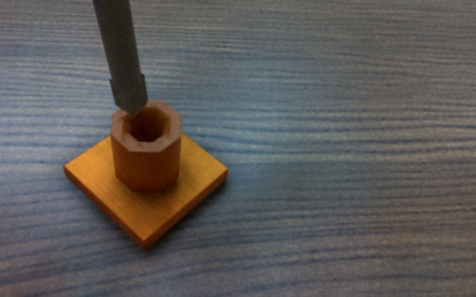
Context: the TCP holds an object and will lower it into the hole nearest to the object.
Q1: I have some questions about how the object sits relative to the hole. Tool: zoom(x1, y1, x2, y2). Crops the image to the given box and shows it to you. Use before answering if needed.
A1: zoom(30, 50, 190, 210)
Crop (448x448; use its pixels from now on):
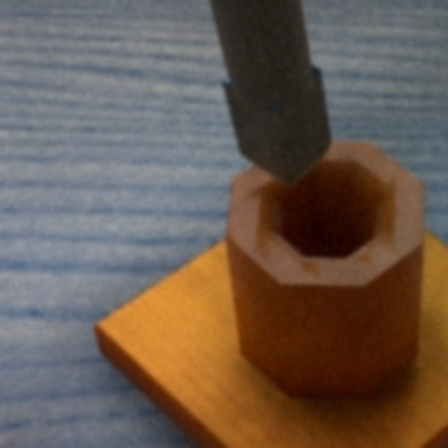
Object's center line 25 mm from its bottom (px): [260, 17]
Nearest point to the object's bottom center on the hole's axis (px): [325, 127]
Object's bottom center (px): [289, 161]
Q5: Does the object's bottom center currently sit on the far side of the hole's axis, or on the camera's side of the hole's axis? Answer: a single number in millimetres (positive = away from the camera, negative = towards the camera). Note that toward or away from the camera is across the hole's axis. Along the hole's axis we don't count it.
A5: -6
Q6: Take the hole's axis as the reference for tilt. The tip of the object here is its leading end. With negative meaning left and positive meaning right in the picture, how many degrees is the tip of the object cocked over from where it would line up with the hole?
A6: 4.5°
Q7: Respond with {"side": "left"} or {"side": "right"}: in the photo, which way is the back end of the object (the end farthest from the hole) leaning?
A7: {"side": "left"}
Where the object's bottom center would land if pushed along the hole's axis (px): [294, 242]
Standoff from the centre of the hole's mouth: 16 mm
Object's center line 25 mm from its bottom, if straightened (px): [278, 4]
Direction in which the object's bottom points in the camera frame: [-0.07, 0.54, 0.84]
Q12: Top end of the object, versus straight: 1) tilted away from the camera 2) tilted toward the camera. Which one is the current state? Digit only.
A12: 2
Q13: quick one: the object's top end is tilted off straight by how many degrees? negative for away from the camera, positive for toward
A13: +4.4°
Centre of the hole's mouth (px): [327, 209]
